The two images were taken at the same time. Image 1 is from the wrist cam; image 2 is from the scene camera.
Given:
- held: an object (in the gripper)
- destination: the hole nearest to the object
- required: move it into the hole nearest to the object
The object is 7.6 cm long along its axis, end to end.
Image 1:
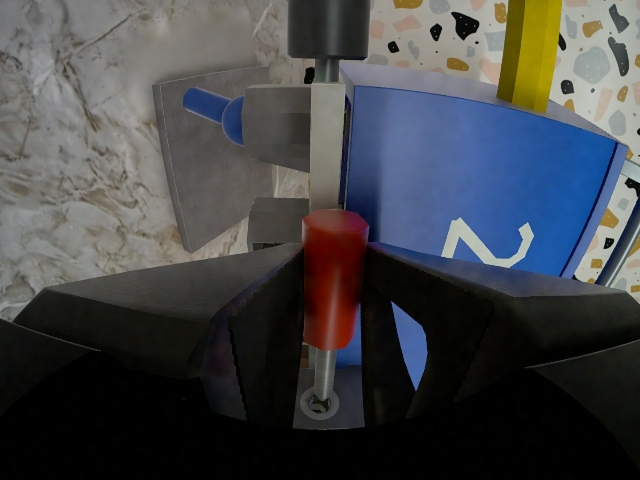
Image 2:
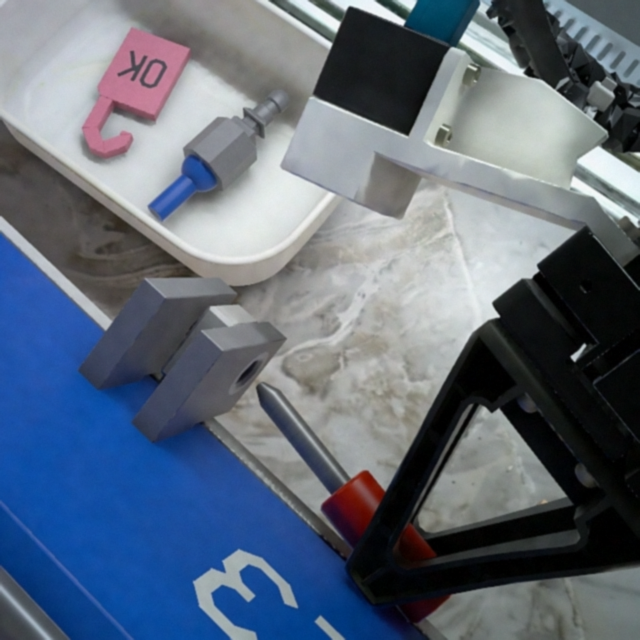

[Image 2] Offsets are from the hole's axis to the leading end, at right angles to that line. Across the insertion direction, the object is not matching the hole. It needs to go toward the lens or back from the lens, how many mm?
Back from the lens, 1 mm.

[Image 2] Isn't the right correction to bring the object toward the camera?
No

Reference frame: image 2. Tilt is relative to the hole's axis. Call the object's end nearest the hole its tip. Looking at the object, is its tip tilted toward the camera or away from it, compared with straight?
toward

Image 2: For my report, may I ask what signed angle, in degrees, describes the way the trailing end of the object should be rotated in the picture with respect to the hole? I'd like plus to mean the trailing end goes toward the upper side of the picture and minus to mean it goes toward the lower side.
+8.5°
